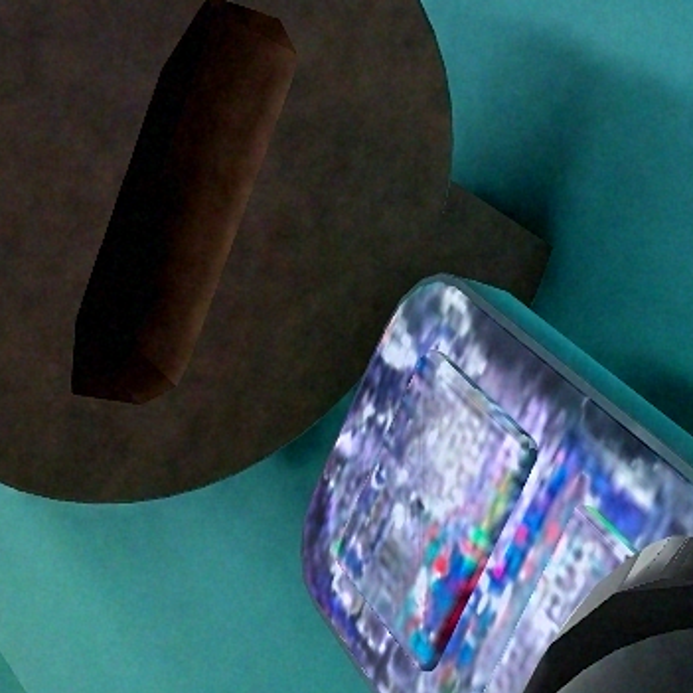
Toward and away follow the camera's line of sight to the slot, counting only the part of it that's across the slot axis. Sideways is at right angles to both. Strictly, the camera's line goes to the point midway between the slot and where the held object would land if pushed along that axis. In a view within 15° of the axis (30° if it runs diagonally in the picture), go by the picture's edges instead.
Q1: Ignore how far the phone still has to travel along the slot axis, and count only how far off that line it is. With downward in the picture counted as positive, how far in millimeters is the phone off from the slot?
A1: +4.8 mm

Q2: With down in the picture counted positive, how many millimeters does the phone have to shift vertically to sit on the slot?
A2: -4.8 mm

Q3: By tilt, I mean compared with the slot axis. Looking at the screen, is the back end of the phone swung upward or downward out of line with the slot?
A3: downward

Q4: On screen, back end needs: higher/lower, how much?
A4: Higher, 5°

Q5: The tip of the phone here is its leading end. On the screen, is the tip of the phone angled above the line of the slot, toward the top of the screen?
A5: Yes

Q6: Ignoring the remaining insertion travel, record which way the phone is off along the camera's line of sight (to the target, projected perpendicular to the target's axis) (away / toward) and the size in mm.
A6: Away, 32.5 mm

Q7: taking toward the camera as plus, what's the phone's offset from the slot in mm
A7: -32.5 mm

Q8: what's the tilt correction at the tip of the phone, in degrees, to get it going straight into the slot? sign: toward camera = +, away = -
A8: +5°

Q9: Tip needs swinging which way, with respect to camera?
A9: Toward the camera.
